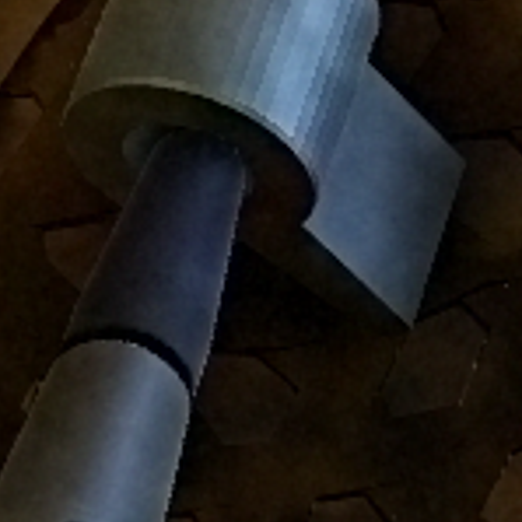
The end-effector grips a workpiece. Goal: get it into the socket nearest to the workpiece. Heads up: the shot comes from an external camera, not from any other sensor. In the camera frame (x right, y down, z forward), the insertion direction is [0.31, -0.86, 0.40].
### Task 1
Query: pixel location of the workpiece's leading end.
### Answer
(198, 166)
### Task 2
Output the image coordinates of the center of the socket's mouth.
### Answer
(187, 166)
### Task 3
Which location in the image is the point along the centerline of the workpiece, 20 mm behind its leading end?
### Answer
(137, 342)
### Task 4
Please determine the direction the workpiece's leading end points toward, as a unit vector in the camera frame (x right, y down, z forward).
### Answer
[0.22, -0.68, 0.70]
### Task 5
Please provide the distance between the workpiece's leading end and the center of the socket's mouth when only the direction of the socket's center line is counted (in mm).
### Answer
1.1
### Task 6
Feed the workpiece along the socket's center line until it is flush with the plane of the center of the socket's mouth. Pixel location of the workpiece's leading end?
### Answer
(203, 153)
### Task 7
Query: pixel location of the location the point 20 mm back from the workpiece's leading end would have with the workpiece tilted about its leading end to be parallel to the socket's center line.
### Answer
(112, 400)
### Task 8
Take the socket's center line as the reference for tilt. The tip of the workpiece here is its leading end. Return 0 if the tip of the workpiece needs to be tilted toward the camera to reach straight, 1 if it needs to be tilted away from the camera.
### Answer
0
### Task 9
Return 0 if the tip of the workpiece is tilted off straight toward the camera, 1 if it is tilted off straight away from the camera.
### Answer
1
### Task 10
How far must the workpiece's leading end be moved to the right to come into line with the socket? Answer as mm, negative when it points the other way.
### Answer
-0.7
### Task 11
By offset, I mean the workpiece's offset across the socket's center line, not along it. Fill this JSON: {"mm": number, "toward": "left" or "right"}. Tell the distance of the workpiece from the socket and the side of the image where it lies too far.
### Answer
{"mm": 0.7, "toward": "right"}
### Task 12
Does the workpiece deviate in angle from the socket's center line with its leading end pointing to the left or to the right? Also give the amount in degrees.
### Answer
1° left
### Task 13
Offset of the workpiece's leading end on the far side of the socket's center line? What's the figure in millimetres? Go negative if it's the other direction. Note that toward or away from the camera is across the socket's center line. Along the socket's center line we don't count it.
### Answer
-2.4
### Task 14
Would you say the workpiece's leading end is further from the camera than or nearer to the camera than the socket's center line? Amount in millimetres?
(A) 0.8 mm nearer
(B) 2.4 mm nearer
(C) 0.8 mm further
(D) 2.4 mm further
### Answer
B
